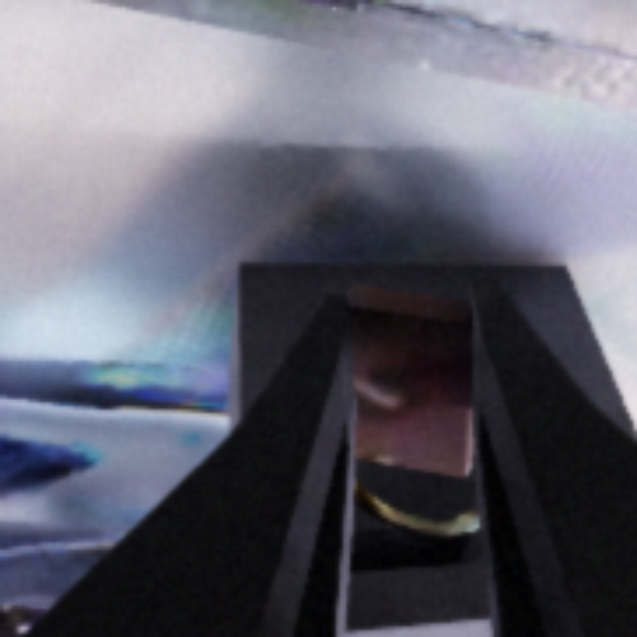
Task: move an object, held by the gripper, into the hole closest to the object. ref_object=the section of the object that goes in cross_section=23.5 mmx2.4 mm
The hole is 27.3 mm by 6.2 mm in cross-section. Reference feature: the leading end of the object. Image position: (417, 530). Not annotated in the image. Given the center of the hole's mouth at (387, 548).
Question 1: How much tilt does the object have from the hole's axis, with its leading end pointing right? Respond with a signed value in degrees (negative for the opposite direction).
10.7
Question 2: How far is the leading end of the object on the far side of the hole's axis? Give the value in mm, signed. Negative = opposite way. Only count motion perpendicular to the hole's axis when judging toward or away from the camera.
3.8
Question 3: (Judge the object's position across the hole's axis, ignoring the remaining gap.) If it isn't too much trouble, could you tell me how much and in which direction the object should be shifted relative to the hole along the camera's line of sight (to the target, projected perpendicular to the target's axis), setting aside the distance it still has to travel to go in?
3.8 mm toward the camera
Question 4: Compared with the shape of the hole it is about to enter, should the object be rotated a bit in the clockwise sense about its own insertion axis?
No
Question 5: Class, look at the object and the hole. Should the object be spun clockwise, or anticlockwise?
anticlockwise
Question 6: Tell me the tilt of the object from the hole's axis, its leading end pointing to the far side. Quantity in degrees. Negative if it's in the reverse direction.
3.1
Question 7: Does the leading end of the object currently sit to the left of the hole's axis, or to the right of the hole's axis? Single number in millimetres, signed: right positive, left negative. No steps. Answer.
3.5
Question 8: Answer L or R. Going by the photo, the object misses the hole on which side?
R
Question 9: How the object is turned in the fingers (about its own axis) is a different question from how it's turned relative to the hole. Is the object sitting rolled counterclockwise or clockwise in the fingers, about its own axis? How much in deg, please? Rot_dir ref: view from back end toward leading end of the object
Clockwise, 14.4°
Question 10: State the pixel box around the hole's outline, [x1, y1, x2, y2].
[293, 524, 477, 575]
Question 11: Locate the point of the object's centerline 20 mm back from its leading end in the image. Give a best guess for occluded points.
(414, 444)
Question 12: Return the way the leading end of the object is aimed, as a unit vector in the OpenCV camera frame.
[0.02, 0.83, 0.55]
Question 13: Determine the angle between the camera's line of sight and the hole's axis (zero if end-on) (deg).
31.8°
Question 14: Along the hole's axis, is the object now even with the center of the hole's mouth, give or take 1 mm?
Yes
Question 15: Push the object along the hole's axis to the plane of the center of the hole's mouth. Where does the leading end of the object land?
(416, 532)
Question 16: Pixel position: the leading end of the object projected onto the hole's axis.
(388, 546)
